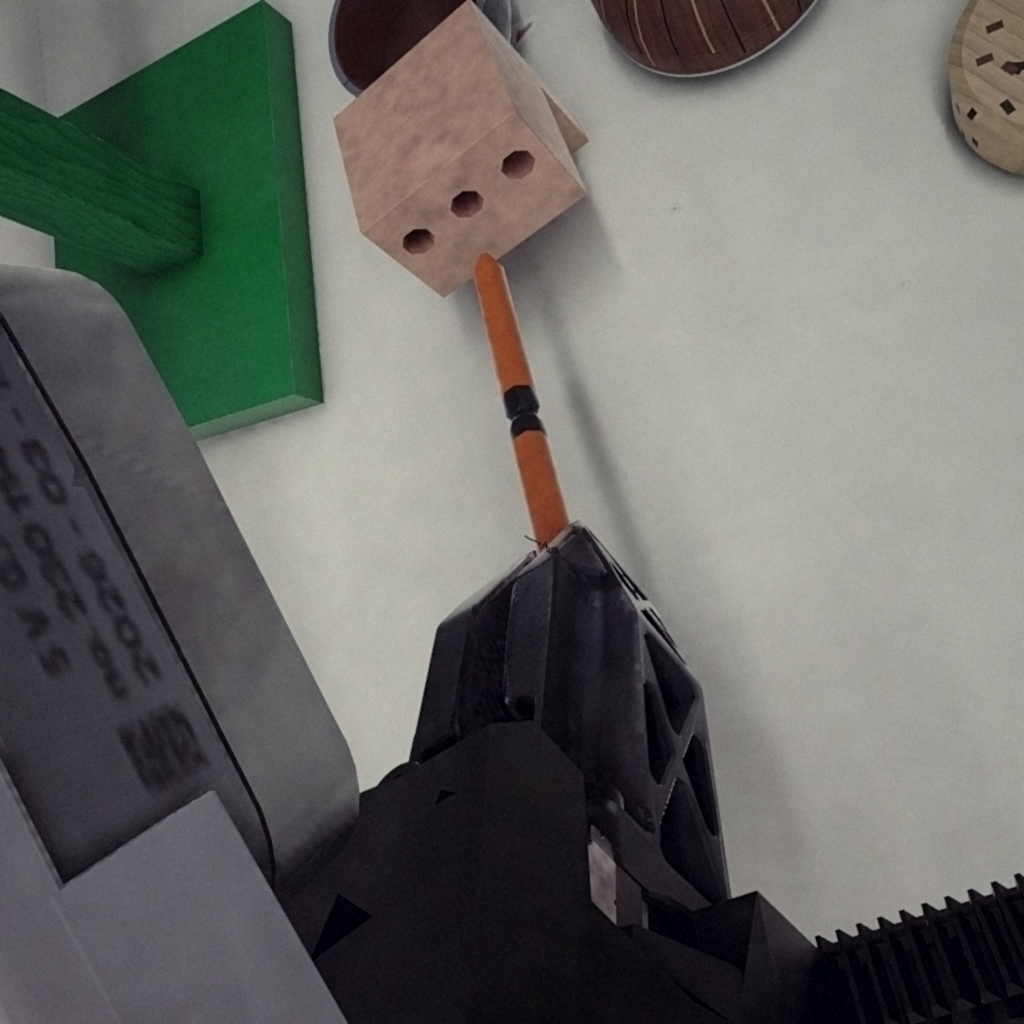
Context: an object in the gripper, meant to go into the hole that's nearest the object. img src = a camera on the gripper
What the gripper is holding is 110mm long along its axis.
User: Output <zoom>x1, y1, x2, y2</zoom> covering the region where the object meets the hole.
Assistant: <zoom>360, 150, 630, 420</zoom>
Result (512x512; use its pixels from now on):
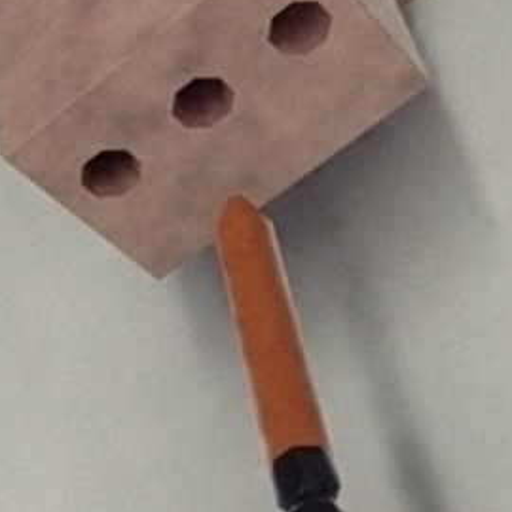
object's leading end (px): (236,203)
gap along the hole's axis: 19 mm
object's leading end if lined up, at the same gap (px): (237,204)
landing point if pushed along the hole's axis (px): (202,101)
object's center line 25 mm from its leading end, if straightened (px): (286,353)
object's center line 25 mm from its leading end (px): (268,329)
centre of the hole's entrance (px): (203,103)
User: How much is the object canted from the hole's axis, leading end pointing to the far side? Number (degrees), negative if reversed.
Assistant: 10
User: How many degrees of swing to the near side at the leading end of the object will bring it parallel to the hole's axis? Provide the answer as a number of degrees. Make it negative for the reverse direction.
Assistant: 10
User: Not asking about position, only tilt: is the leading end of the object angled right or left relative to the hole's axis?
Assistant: right
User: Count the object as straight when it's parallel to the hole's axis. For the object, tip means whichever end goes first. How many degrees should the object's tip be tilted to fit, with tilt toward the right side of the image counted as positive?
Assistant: -3°
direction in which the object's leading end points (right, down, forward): [-0.16, -0.75, 0.64]
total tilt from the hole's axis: 10 degrees
